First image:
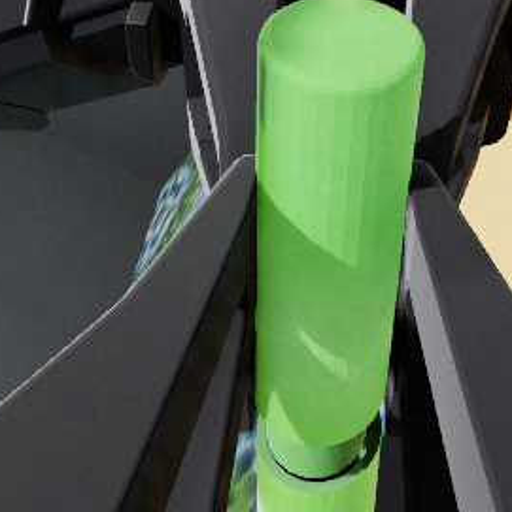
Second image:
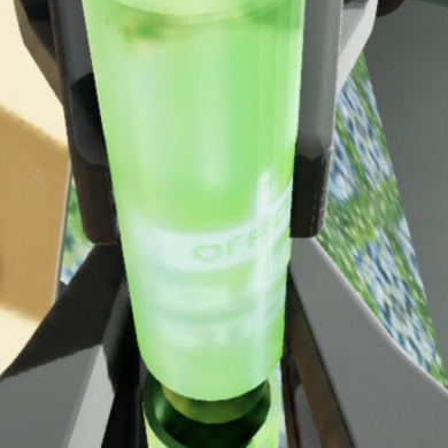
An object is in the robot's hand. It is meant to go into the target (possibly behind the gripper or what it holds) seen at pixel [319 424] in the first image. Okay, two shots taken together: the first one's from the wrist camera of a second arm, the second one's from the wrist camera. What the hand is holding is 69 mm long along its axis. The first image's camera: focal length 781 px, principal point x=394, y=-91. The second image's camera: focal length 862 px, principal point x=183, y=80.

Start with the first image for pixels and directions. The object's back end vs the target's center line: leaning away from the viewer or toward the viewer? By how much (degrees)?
away, 1.0°
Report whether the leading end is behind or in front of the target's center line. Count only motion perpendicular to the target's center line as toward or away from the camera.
in front
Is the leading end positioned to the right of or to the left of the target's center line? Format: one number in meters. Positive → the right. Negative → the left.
-0.0004
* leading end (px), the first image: x=316, y=425
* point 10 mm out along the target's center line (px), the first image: x=321, y=381
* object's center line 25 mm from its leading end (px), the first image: x=324, y=306
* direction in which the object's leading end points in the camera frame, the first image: [-0.08, 0.91, 0.40]
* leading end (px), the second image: x=213, y=371
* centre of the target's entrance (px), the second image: x=211, y=394
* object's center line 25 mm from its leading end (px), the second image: x=208, y=262
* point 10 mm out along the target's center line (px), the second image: x=210, y=354
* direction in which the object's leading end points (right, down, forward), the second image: [0.05, 0.73, 0.68]
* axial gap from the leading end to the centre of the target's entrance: 0.0028 m
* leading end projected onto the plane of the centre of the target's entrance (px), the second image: x=214, y=381
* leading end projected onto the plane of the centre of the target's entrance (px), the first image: x=316, y=437
